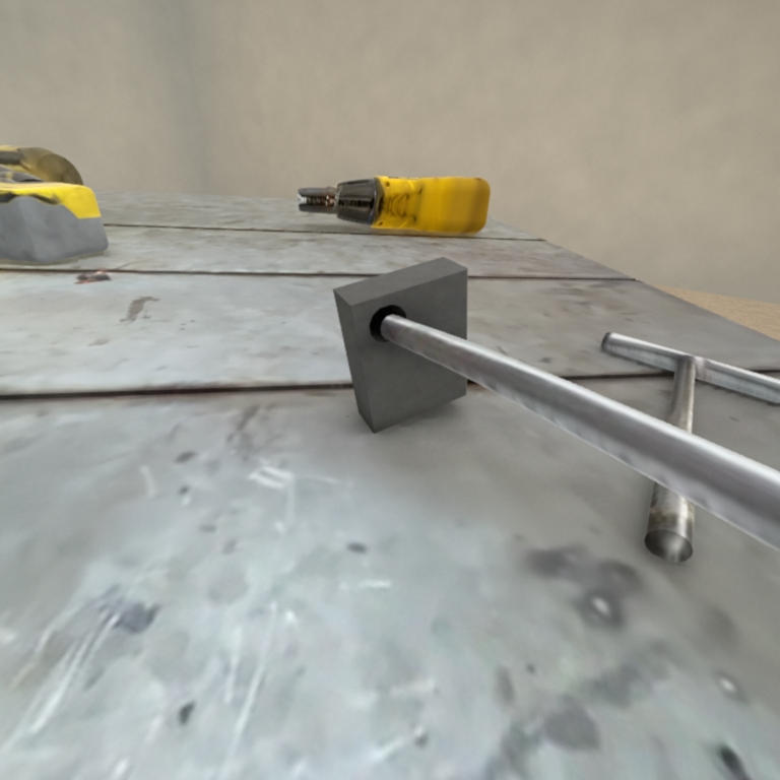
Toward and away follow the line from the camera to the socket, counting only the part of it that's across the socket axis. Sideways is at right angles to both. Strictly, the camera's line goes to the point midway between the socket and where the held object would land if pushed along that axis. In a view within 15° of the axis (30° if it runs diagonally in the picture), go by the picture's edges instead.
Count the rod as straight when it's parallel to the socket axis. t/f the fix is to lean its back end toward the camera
false
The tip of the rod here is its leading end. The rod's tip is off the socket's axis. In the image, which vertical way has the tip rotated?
Down
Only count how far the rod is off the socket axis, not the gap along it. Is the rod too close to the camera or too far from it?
Too far
